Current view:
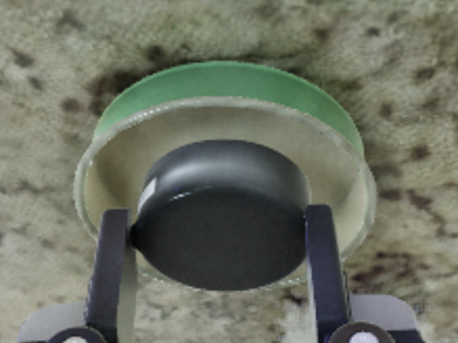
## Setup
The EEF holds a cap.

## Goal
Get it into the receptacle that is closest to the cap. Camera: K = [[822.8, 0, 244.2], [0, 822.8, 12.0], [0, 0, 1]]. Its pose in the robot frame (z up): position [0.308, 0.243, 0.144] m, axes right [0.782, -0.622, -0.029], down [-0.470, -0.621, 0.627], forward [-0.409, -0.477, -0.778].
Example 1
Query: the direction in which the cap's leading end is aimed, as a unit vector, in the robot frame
[-0.01, 0.01, -1.00]
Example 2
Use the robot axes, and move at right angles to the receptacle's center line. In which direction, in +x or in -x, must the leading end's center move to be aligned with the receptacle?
-x
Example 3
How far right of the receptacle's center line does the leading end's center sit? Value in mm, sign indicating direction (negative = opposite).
0.0
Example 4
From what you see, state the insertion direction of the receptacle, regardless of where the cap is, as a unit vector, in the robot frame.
[0.00, 0.00, -1.00]
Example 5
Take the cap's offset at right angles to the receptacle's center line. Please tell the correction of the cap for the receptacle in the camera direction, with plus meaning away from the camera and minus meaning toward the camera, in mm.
+8.1 mm
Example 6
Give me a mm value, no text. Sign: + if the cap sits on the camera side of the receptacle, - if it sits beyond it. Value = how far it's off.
8.1
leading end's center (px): (226, 195)
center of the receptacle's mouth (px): (225, 208)
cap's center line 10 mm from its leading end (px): (224, 230)
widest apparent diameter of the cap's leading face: 169 px
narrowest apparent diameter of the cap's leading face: 108 px
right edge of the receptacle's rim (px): (367, 216)
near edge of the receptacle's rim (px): (230, 107)
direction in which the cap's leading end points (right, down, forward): [0.01, -0.63, 0.78]
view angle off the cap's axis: 51.6 degrees
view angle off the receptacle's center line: 52.4 degrees
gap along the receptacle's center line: 2.3 mm
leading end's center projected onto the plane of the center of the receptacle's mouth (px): (226, 187)
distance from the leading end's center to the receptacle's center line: 8.1 mm
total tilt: 1.0 degrees
